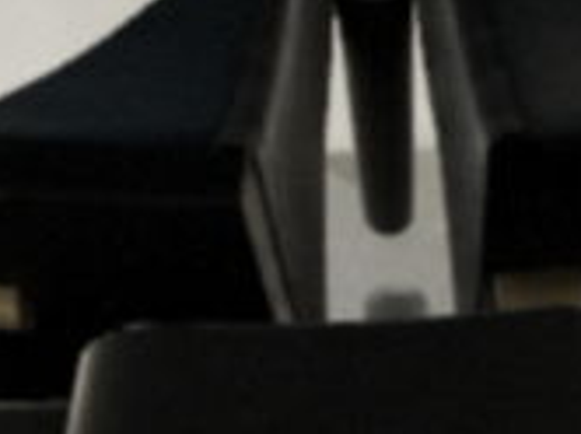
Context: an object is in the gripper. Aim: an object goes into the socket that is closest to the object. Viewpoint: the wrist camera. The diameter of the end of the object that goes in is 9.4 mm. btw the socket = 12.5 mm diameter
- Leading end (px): (389, 226)
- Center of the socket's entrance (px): (395, 309)
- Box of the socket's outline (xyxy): [362, 283, 429, 336]
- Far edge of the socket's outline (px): (394, 283)
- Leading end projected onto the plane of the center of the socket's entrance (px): (394, 320)
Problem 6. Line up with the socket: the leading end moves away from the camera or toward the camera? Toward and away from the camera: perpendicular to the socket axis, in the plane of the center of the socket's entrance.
Away
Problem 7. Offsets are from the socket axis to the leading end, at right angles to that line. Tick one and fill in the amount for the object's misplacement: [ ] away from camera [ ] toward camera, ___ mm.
Toward camera, 3 mm
